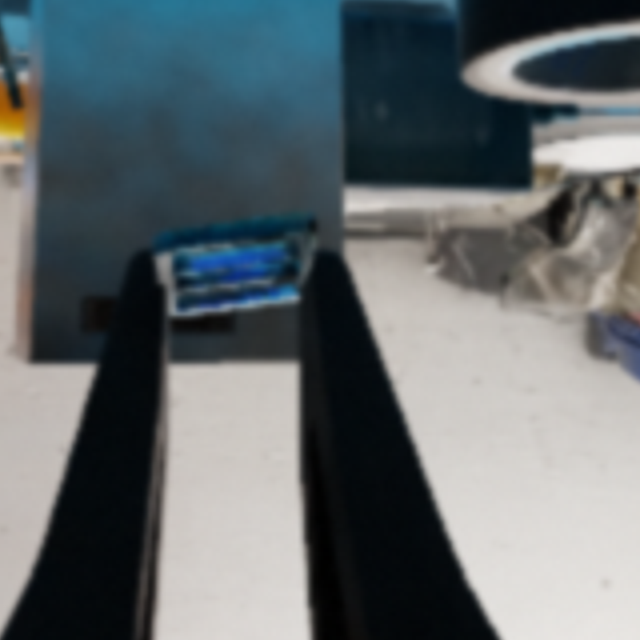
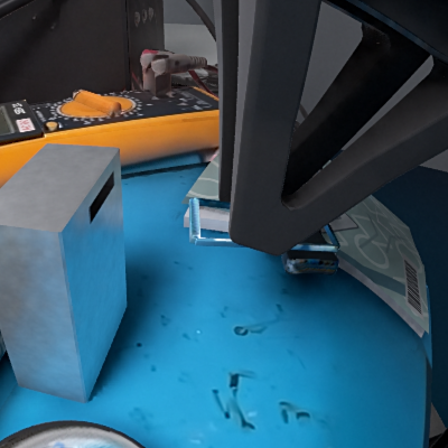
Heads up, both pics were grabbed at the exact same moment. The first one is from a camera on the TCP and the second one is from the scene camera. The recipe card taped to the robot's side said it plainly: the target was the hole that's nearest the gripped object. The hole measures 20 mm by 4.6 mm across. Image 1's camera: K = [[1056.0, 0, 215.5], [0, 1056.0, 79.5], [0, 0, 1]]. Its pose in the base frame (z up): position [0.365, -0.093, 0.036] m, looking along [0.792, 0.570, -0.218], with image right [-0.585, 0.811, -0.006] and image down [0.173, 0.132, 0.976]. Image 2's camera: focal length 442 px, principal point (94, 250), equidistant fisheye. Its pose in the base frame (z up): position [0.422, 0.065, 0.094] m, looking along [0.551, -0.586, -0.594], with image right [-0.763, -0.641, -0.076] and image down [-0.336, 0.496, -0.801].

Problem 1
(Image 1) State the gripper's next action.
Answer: Tilt the gripped object's tail end 10.3° to the right and 7.8° toward the bottom of the picture, pivoting on its leading end. Turn it 6.9° clockwise, as seen from its tail end. Move the gripped object 0.004 m to the left and 0.002 m toward the bottom of the picture. Then guide it straight in.
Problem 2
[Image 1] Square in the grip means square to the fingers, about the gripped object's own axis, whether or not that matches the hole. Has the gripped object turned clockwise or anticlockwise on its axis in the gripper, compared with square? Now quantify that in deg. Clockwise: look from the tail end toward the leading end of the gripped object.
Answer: anticlockwise, 7.9°
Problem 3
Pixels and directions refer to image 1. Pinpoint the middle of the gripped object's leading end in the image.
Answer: (234, 300)
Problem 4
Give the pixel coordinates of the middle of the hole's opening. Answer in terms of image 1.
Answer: (159, 315)
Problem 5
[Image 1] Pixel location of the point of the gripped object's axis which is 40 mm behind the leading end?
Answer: (279, 226)
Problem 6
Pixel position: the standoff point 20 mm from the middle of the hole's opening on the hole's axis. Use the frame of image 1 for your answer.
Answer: (194, 315)
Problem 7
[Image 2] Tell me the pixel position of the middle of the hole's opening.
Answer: (102, 195)
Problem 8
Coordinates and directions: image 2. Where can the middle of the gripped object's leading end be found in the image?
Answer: (189, 219)
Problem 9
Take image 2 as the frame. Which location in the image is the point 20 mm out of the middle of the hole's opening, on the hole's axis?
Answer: (177, 203)
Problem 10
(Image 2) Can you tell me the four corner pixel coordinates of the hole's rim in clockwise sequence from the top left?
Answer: (113, 171), (113, 185), (91, 222), (89, 207)
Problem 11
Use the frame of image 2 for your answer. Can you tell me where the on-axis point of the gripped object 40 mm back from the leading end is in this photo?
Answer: (334, 241)
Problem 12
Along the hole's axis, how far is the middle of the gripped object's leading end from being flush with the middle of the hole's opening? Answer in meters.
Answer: 0.024 m
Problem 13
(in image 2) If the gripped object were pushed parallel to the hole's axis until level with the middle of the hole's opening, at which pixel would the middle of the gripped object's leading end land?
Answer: (98, 208)
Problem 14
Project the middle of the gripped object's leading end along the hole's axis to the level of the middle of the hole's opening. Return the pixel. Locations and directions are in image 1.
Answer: (187, 302)
